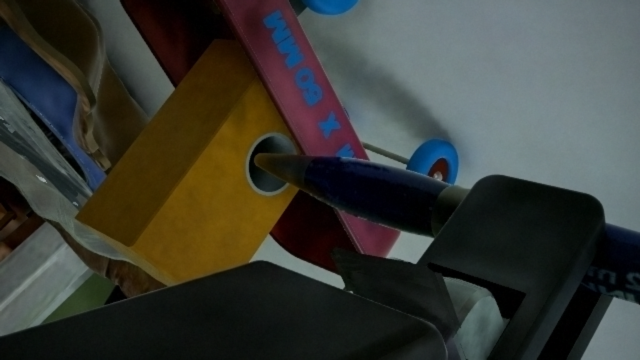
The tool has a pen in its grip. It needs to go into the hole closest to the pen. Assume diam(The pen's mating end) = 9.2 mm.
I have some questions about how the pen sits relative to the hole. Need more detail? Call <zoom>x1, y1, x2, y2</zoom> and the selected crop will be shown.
<zoom>180, 20, 410, 250</zoom>
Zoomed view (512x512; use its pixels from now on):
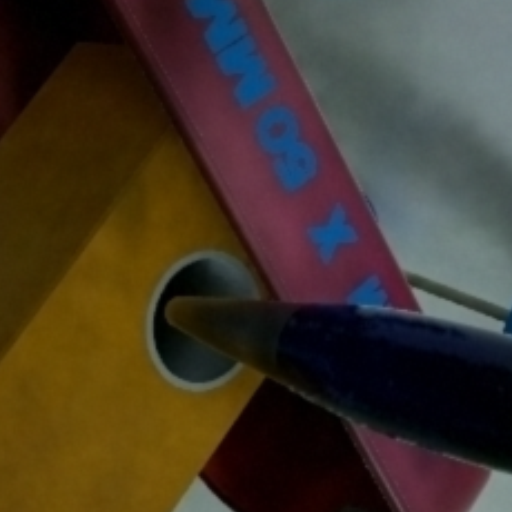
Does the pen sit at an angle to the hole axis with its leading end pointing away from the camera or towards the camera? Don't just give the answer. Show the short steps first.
If it were straight, the pen would be seen about 37° from end-on
It's seen about 45° from end-on
Its tail end leans 45 - 37 = 8° away from the camera, so its leading end points towards the camera
=> towards
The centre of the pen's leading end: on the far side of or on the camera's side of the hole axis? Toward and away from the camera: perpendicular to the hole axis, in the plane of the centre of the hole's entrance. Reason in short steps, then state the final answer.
Leading end at (172, 309), hole at (205, 321)
Gap along the axis ≈ 5.9 mm
Pushed straight in, it lands at (139, 301)
Its miss has a component of 68.4 px towards the camera
Scale that way ≈ 7.59 px/mm
Offset = 68.4 / 7.59 = 9.0 mm
=> camera's side
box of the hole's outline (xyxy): [153, 258, 254, 383]
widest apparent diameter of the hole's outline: 126 px
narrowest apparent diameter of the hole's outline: 99 px
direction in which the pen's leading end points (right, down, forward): [-0.73, -0.21, 0.65]
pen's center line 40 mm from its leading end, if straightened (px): (450, 384)
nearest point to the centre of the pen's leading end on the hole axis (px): (238, 330)
